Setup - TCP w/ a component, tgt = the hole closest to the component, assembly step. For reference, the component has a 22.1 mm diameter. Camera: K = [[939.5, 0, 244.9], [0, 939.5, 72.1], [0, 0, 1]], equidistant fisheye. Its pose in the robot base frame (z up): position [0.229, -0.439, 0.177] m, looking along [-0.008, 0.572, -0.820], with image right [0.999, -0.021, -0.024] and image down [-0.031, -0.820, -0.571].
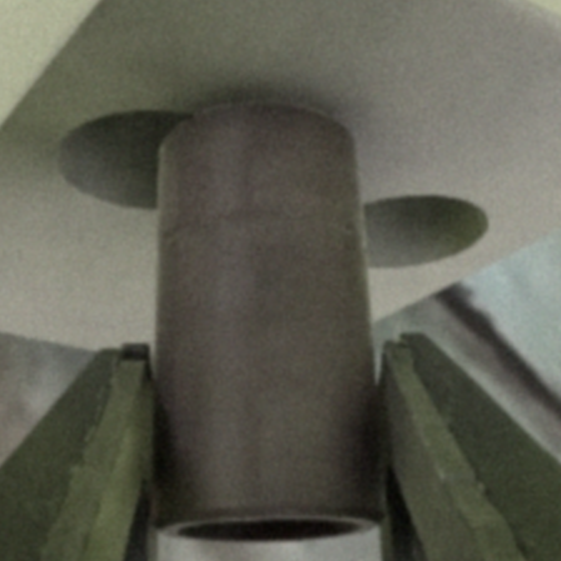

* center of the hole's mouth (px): (156, 164)
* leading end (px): (258, 149)
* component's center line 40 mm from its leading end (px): (268, 507)
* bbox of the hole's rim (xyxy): [54, 110, 257, 210]
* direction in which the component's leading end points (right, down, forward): [-0.02, -0.82, 0.58]
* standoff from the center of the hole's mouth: 1 mm
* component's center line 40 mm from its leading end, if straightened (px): (269, 507)
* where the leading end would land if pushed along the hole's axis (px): (257, 139)

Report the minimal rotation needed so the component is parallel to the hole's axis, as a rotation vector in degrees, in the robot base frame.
[0, 0, 0]

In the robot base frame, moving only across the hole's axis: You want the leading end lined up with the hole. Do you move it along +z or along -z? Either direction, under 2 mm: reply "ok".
-z

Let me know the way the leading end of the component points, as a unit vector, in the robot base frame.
[0.00, 1.00, 0.00]

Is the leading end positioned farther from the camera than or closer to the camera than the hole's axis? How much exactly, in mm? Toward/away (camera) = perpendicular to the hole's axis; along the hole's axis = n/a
closer, 6 mm

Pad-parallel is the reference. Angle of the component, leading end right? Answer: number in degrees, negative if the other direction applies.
0

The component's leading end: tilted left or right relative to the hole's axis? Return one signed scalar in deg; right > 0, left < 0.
0
